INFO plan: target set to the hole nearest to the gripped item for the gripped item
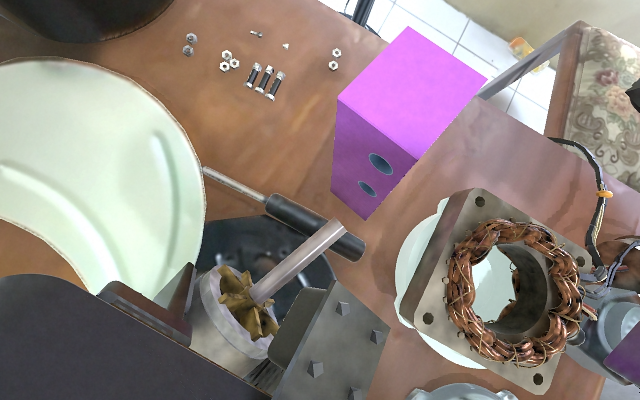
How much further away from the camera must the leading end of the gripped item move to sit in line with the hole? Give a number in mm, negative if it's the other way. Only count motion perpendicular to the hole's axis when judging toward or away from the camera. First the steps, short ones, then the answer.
Leading end at (341, 223), hole at (367, 189)
Gap along the axis ≈ 24.8 mm
Pushed straight in, it lands at (371, 189)
Its miss has a component of 3.0 px toward the camera
Scale that way ≈ 0.6 px/mm
Offset = 3.0 / 0.6 = 5.0 mm
=> 5.0
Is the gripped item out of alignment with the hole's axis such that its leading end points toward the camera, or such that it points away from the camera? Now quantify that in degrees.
toward, 8°
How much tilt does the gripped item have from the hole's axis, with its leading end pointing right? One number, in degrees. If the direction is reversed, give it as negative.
8
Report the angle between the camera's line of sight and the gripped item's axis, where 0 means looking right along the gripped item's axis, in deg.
89°
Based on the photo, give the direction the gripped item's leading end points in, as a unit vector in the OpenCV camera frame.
[0.76, -0.65, 0.01]
